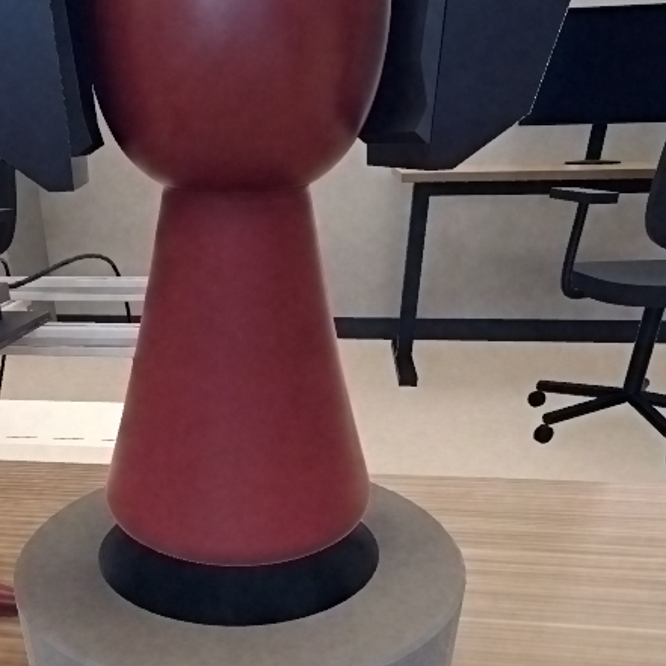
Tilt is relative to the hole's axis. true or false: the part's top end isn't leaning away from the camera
true
